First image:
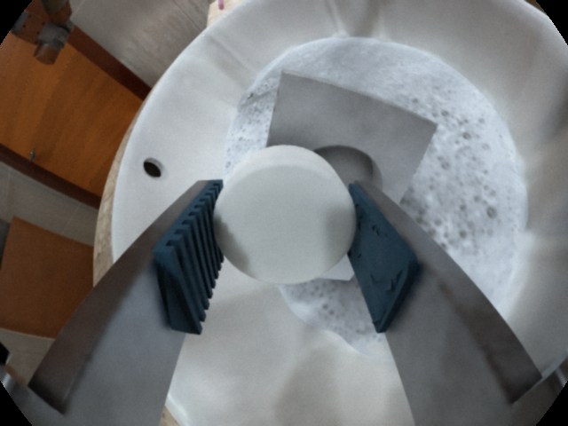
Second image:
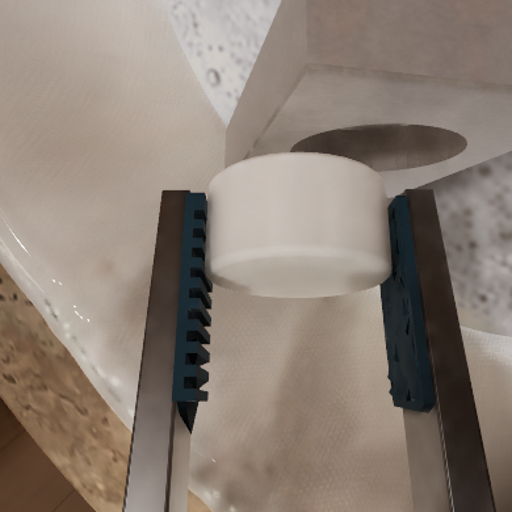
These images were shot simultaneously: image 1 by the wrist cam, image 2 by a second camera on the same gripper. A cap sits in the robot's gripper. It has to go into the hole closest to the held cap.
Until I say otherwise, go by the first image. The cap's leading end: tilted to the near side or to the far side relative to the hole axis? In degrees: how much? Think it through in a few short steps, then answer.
If it were straight, the cap would be seen about 35° from end-on
It's seen about 23° from end-on
Its tail end leans 35 - 23 = 12° to the near side, so its leading end points to the far side
=> 12° to the far side

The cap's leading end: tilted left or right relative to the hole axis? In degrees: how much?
3° left

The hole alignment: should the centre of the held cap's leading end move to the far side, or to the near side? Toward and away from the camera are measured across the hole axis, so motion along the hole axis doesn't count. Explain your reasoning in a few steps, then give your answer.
The first image: leading end at [284, 202], hole at [333, 193]
The second image: leading end at [296, 191], hole at [375, 152]
Let g be the gap along the axis, d the offset away from the first image's camera, and s the offset to the right in the first image
s ≈ -18.7 mm
In the first image it looks -2.1 mm out along the axis: 0.57 g + 0.81 d + 0.14 s = -2.1
In the second image it looks 8.3 mm out along the axis: 0.96 g + 0.27 d + 0.01 s = 8.3
Solving: g = 10.8 mm, d = -7.0 mm
=> far side
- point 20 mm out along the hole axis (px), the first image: [343, 226]
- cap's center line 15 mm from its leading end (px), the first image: [284, 222]
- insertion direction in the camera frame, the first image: [0.00, -0.62, 0.79]
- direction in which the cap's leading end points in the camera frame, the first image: [0.00, -0.43, 0.90]
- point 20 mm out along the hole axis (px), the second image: [378, 233]
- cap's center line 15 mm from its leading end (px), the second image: [297, 253]
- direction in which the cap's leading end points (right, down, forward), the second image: [0.01, -0.90, 0.43]
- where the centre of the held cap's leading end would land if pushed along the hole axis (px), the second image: [295, 147]
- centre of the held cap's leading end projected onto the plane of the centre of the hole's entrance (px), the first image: [284, 186]

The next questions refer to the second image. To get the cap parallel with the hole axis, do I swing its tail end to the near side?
no

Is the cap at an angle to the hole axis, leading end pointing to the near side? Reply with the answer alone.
no
